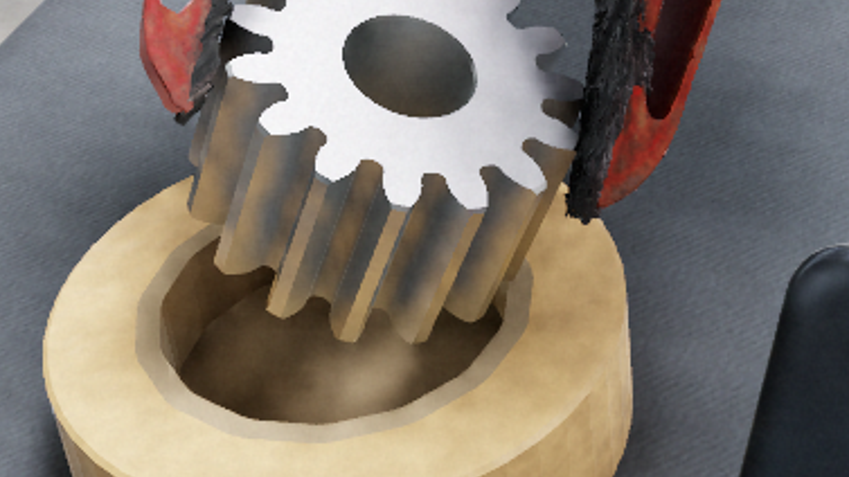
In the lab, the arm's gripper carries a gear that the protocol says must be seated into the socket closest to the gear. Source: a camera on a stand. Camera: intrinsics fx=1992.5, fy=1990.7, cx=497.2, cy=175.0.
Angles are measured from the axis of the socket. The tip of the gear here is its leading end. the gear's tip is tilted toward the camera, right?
no
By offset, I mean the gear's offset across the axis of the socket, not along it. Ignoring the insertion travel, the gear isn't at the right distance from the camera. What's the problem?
It's too far from the camera.
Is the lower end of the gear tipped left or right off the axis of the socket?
left
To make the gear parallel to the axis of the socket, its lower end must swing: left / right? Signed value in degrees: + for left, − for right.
-19
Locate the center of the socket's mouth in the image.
[333, 300]
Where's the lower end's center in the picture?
[357, 203]
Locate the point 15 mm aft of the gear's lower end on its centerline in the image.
[387, 124]
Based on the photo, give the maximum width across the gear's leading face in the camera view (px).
348 px
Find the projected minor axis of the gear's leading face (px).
258 px
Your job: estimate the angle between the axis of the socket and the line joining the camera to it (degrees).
50 deg
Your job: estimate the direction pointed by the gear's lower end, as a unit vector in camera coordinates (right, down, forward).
[-0.29, 0.63, 0.72]
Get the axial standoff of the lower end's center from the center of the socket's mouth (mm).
11.7 mm
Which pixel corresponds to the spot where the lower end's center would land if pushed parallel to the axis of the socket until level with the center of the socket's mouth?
[369, 276]
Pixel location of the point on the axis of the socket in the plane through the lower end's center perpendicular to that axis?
[320, 227]
